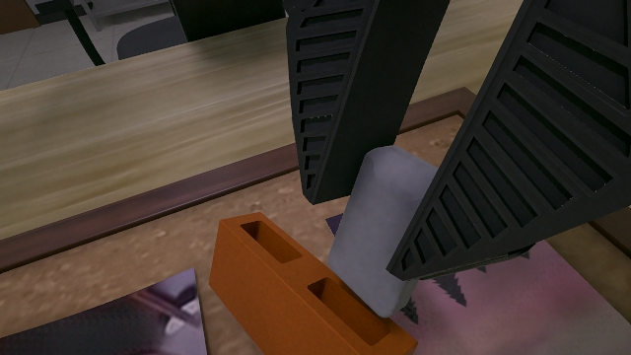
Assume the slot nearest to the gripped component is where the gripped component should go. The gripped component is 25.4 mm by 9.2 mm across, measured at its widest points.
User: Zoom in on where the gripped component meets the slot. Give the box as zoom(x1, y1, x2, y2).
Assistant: zoom(190, 55, 490, 355)
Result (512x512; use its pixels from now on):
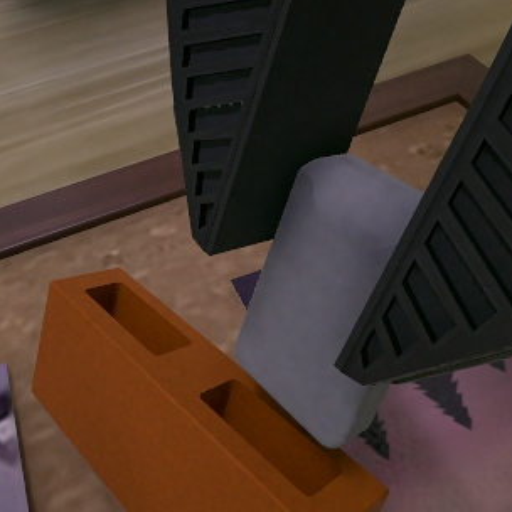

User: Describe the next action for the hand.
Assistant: Tilt the gripped component's tail end 6° away from the camera, pivoting on its leading end. Twist it 2° counterclockwise, as seen from its tail end. Move the gripped component 2.1 mm left. Then push it straight in.

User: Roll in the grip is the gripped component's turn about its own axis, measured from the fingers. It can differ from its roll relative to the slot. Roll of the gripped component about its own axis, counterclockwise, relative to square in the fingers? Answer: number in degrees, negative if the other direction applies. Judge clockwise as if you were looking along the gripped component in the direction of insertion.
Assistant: -1

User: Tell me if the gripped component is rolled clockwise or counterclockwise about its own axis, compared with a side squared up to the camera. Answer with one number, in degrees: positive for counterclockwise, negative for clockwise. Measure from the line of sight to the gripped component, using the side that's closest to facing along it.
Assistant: -26

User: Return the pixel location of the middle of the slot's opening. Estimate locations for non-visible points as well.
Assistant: [267, 431]

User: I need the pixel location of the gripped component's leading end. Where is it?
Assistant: [294, 395]

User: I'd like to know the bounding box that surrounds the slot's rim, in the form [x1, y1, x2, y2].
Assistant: [196, 377, 345, 499]

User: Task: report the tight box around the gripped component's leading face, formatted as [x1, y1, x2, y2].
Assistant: [230, 345, 362, 457]

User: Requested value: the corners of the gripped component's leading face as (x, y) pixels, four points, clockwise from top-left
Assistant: [230, 360], [265, 345], [362, 433], [329, 457]

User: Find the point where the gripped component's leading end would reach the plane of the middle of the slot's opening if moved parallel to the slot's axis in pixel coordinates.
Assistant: [279, 435]
